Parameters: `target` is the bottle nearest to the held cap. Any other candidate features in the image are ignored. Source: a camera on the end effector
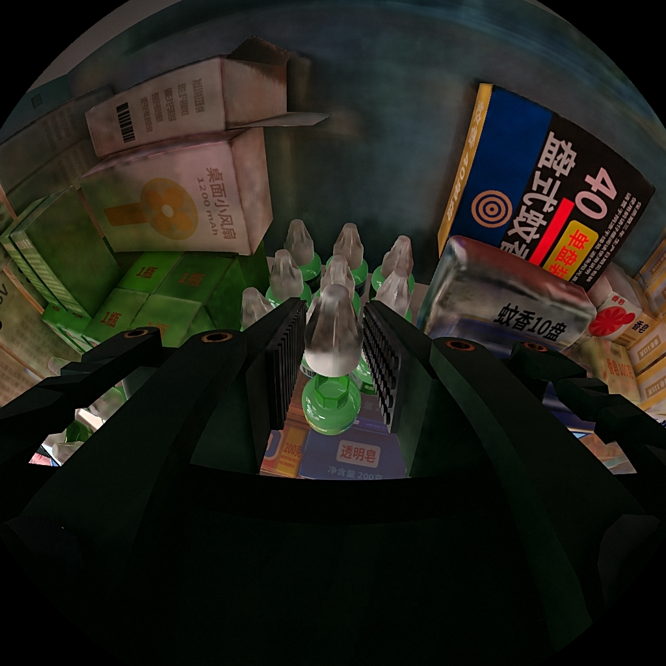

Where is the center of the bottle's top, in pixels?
[332, 383]
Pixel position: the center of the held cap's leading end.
[332, 353]
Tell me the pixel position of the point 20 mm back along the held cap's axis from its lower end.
[334, 325]
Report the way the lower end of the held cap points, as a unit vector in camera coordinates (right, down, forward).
[-0.03, 0.66, 0.75]
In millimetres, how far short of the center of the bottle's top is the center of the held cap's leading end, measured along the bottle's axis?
33 mm
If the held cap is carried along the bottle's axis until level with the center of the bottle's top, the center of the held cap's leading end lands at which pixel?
[331, 380]
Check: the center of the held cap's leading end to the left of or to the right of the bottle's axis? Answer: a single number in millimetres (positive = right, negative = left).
0
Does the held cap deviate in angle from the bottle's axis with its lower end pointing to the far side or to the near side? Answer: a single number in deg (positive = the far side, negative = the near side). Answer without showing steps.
-8
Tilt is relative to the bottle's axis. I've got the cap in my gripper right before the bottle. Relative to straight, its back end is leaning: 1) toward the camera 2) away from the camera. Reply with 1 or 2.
2
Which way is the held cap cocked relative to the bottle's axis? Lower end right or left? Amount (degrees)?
0 degrees
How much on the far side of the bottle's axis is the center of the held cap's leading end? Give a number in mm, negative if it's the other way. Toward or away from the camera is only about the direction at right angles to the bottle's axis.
2
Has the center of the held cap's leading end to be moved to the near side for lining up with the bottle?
yes
